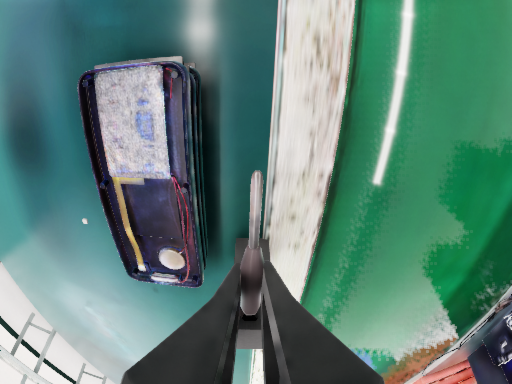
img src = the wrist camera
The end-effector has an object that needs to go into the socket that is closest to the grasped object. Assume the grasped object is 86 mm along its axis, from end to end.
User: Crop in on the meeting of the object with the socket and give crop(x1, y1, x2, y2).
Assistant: crop(190, 250, 290, 350)
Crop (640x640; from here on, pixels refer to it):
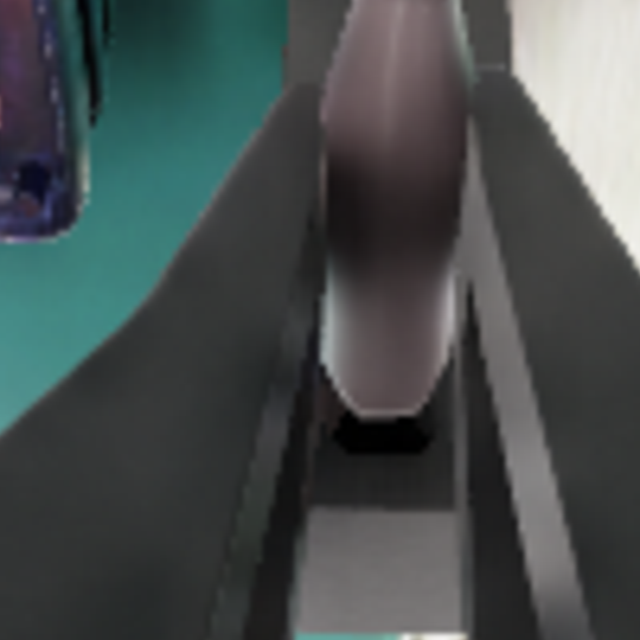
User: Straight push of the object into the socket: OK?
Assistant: No. Tilt the object's tail end 6 deg to the far side, pivoting on its leading end. Then slide it straight in.
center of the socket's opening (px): (382, 404)
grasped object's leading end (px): (384, 378)
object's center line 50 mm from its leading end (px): (406, 6)
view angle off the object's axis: 27 deg
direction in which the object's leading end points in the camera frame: [-0.04, 0.80, 0.60]
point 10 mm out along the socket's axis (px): (386, 341)
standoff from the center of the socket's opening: 0.0035 m
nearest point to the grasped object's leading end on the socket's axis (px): (384, 382)
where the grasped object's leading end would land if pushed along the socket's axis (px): (383, 399)
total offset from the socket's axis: 0.0005 m
